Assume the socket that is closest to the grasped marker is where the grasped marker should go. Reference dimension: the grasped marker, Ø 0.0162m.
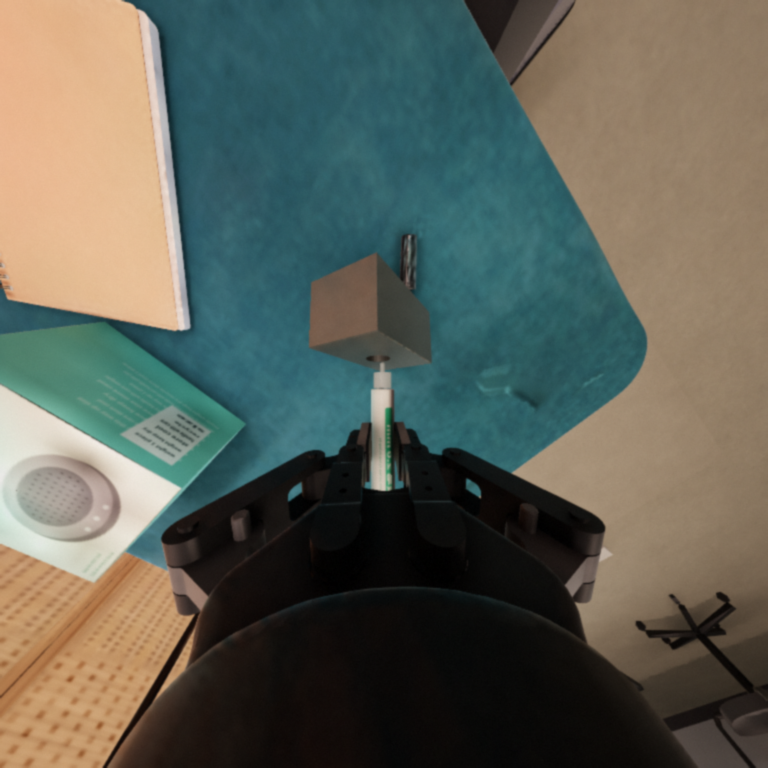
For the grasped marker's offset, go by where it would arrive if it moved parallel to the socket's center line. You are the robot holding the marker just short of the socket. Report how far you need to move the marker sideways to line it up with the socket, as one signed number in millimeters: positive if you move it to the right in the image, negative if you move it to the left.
-3 mm
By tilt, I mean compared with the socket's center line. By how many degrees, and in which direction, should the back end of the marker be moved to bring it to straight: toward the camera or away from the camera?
5.8°, toward the camera
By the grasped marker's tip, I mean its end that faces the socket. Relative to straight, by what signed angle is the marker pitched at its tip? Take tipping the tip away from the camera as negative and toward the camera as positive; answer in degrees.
+5.8°
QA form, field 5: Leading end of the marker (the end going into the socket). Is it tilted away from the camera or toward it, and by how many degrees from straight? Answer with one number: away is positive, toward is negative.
-5.8°
